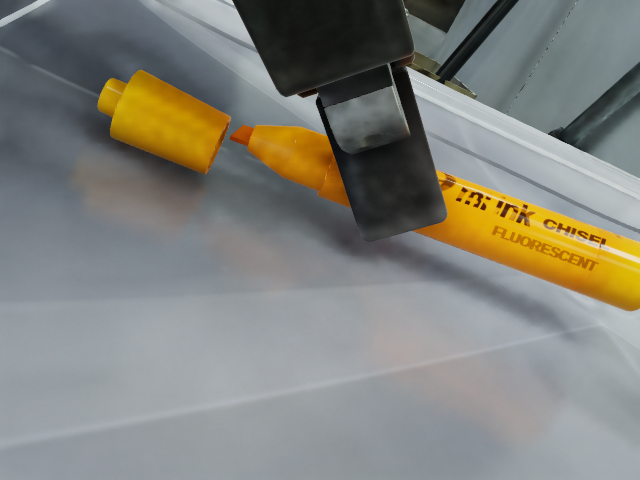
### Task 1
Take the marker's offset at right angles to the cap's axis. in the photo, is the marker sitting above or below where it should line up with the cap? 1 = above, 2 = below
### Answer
1
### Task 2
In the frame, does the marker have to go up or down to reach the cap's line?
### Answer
It has to go down in the frame.
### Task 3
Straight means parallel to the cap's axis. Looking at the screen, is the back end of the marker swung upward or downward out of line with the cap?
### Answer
upward
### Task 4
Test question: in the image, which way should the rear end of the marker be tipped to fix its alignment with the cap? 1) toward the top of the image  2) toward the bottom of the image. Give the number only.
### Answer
2
